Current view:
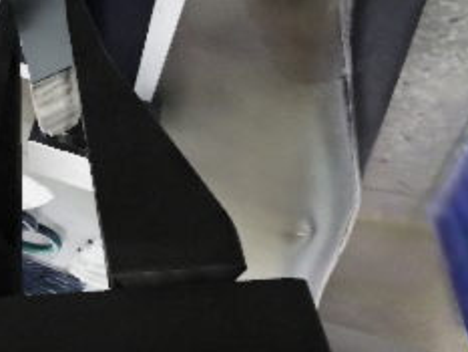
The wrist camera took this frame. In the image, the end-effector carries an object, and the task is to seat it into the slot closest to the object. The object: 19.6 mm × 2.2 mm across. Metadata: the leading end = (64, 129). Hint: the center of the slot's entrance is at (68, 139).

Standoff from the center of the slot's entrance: 9 mm
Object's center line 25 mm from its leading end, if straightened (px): (65, 99)
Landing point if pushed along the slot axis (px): (63, 138)
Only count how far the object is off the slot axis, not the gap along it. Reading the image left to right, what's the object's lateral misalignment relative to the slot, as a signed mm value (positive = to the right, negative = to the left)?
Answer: -2 mm
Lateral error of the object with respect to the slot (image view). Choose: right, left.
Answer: Left
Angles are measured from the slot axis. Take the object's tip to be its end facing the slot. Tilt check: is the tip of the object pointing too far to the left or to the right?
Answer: right
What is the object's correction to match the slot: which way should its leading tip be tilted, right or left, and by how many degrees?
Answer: Left, 7 degrees
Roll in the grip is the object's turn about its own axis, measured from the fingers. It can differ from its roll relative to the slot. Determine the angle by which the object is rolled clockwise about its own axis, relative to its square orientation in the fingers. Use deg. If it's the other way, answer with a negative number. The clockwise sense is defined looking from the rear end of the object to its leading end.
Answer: -21
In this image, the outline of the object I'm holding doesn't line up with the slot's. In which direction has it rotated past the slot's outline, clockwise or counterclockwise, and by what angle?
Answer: Counterclockwise, 40°.
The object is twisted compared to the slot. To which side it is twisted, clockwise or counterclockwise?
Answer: Counterclockwise
